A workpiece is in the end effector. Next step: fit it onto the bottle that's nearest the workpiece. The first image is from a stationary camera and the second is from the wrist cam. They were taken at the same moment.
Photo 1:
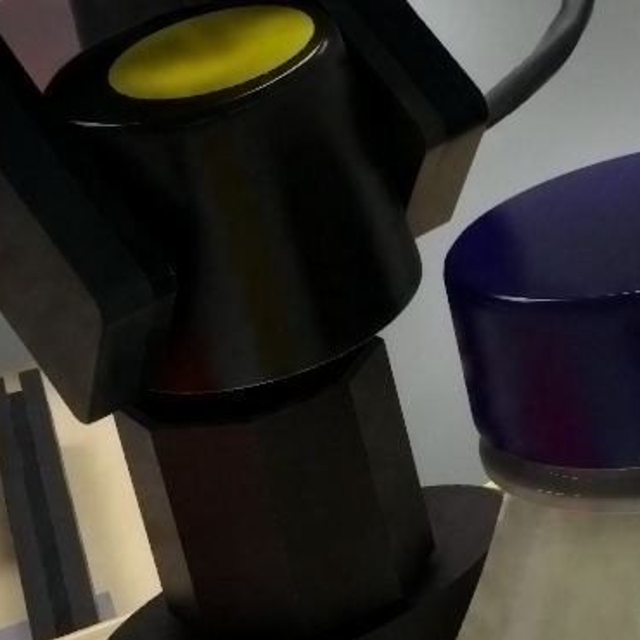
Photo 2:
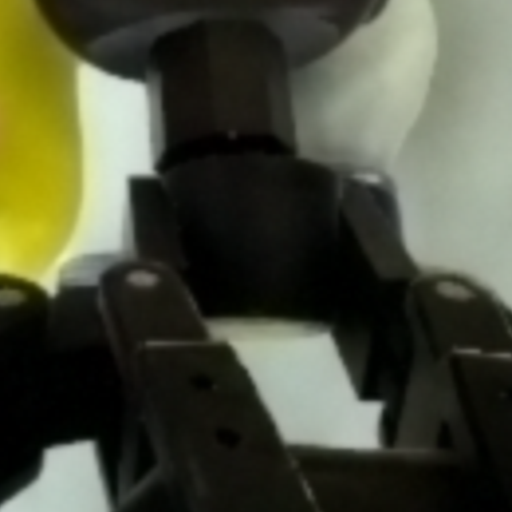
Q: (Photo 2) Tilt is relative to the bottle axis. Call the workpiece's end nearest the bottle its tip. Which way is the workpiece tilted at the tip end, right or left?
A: Right

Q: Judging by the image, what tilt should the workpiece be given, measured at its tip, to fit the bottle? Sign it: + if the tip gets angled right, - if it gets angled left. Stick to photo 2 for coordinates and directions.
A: -5°

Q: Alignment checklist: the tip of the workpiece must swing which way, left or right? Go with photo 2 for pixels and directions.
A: left

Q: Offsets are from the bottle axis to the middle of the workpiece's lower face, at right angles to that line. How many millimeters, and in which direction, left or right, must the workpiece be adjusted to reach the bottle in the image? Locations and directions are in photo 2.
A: 4.0 mm, left

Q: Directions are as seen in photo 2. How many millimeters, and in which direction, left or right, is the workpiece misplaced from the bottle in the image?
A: 4.0 mm, right

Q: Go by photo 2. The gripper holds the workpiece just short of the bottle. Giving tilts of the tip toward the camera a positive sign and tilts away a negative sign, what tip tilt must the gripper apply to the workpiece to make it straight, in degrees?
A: -4°

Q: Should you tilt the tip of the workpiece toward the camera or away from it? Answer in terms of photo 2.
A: away

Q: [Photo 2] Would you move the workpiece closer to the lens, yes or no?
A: No

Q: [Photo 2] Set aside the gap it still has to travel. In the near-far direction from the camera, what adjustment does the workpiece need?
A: Move it farther from the camera.

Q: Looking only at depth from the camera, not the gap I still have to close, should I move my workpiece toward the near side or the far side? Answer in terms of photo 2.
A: Toward the far side.
